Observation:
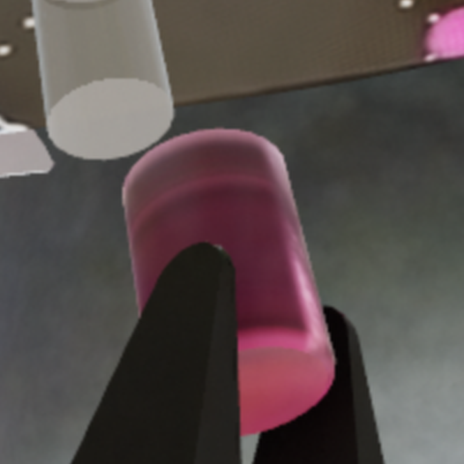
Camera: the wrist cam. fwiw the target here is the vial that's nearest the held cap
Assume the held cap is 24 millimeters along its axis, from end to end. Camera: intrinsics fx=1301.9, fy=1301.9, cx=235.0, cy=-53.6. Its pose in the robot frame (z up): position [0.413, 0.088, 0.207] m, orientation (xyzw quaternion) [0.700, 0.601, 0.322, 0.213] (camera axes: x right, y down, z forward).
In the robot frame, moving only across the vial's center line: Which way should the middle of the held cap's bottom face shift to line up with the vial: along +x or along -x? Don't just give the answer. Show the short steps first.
Move right ≈ -8.0 mm, along [0.00, 1.00, 0.00]
Move farther from the camera ≈ -9.1 mm, along [1.00, 0.00, 0.00]
x: -8.0 × 0.0 + -9.1 × 1.0 = -9.1 mm
Answer: -x
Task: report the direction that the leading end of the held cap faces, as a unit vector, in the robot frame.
[0.04, 0.01, -1.00]
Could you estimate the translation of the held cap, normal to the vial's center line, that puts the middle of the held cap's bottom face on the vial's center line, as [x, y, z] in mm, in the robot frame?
[-9.1, -8.0, 0.0]
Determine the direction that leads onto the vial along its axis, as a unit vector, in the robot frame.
[0.00, 0.00, -1.00]
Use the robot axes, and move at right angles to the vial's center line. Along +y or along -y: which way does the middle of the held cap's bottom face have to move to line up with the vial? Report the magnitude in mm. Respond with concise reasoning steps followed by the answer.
Move right ≈ -8.0 mm, along [0.00, 1.00, 0.00]
Move farther from the camera ≈ -9.1 mm, along [1.00, 0.00, 0.00]
y: -8.0 × 1.0 + -9.1 × 0.0 = -8.0 mm
Answer: 8.0 mm -y
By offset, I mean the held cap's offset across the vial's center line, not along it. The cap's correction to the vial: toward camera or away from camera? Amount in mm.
Toward camera, 9.1 mm.
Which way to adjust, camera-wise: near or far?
Near.
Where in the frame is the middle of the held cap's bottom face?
(204, 183)
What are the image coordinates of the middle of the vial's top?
(110, 119)
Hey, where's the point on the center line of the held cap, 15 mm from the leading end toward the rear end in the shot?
(230, 310)
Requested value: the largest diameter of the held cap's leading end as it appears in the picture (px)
165
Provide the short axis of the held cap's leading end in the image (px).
101
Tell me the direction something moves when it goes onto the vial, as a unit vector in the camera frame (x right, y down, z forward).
[-0.20, -0.68, 0.70]
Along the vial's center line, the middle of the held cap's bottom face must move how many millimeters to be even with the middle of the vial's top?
3.2 mm
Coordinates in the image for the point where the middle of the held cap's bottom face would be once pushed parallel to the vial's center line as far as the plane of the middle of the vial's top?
(199, 158)
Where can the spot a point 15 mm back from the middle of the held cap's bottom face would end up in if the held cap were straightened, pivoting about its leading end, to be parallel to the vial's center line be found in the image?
(233, 313)
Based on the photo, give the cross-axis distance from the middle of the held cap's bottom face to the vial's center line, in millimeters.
12.1
